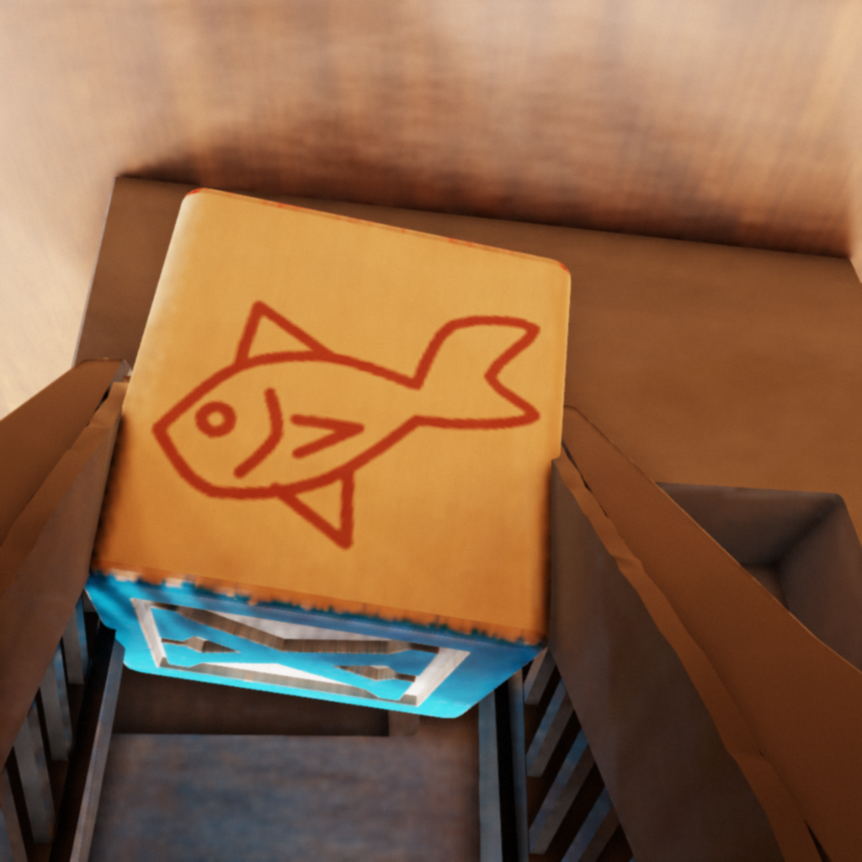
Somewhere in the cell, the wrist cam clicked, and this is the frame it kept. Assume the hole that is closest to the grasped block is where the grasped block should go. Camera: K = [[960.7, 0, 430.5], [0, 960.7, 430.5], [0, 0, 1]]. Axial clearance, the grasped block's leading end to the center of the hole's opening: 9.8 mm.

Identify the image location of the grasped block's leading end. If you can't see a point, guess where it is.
(322, 537)
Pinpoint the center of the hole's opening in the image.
(261, 582)
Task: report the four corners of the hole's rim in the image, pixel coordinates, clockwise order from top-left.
(122, 448), (406, 466), (420, 736), (74, 733)
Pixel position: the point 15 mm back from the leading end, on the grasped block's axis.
(336, 477)
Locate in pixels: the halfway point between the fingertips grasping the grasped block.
(329, 442)
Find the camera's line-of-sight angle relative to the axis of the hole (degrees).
28.4
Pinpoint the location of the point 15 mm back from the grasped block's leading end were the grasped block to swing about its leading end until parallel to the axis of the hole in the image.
(340, 443)
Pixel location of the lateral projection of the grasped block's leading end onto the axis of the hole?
(266, 532)
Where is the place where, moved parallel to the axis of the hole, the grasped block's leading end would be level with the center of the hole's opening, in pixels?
(312, 586)
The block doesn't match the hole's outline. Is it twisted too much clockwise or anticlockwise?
clockwise
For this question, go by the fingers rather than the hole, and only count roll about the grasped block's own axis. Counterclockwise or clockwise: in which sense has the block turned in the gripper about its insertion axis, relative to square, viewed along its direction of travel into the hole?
Clockwise
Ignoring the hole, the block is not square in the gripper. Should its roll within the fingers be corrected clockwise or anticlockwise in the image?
Anticlockwise
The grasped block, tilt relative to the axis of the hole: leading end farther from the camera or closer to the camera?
farther
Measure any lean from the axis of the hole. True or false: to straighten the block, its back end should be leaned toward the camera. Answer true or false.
false
